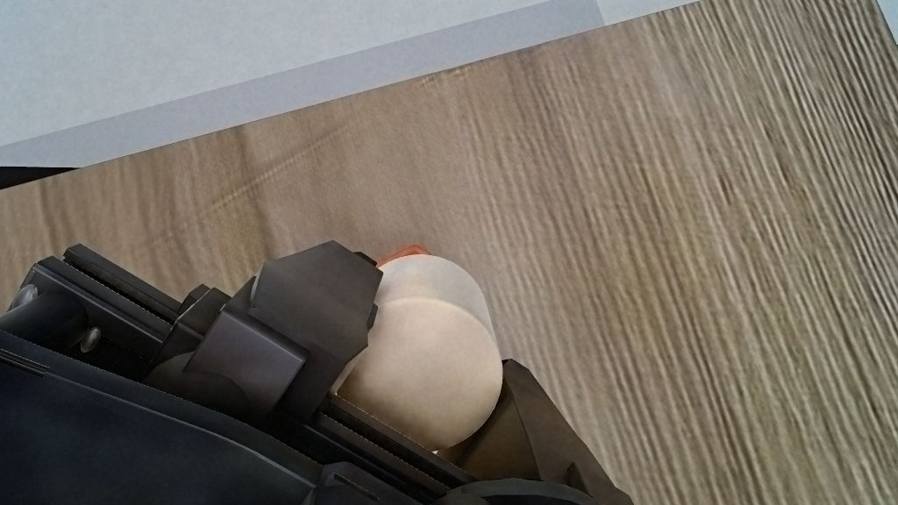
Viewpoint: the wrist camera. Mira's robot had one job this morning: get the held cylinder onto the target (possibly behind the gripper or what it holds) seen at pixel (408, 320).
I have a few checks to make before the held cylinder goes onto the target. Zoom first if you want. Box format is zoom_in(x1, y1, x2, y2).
zoom_in(280, 165, 620, 505)
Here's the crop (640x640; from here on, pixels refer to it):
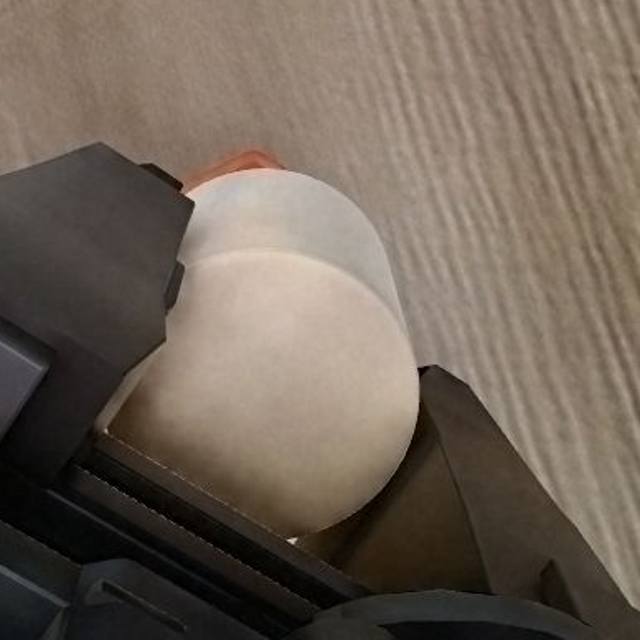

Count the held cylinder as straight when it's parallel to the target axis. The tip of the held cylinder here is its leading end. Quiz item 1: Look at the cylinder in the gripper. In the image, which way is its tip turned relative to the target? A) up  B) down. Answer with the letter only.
A

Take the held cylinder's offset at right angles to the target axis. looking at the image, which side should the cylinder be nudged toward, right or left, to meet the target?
left

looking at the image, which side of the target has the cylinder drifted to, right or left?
right
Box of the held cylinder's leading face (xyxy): [137, 167, 389, 406]
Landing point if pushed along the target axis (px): x=268, y=311
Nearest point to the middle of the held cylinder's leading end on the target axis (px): x=231, y=267
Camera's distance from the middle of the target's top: 17.8 cm
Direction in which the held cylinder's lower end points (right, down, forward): [-0.05, -0.24, 0.97]
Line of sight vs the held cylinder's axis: 20 degrees
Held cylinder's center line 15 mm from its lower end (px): x=265, y=340

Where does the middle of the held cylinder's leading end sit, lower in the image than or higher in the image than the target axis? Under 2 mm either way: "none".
Lower

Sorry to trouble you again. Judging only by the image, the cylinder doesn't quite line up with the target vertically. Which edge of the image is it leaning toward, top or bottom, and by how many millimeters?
Bottom, 2.6 mm
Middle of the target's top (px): x=241, y=292

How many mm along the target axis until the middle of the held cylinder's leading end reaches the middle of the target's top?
Unclear from nearly end-on: probably 26 to 45 mm. A look from the side would help.
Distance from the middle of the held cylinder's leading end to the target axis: 4.6 mm
